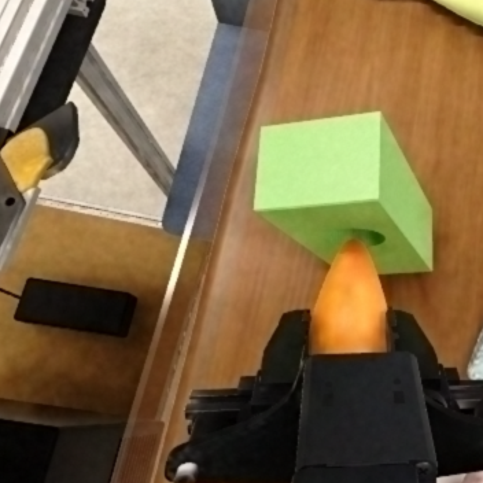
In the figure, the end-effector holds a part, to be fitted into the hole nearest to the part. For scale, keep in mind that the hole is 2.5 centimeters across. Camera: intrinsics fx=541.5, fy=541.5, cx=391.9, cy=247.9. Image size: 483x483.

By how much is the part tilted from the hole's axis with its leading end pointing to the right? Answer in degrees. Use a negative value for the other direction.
1
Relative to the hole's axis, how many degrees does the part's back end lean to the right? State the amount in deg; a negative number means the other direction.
-1
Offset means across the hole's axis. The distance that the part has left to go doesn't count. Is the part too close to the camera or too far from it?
Too close
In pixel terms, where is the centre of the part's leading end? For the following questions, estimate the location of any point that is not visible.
(354, 238)
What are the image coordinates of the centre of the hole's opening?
(355, 238)
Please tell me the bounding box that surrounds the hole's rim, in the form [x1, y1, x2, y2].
[325, 228, 385, 247]
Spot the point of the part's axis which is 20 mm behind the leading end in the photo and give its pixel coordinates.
(352, 288)
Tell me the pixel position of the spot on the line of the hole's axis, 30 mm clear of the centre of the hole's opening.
(353, 310)
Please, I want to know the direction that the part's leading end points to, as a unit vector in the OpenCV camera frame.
[0.02, -0.96, 0.27]
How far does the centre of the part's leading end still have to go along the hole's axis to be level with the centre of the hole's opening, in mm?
2.7 mm
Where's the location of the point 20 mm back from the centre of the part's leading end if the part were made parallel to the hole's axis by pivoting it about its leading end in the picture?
(352, 288)
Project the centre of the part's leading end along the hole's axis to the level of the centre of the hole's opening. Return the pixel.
(354, 232)
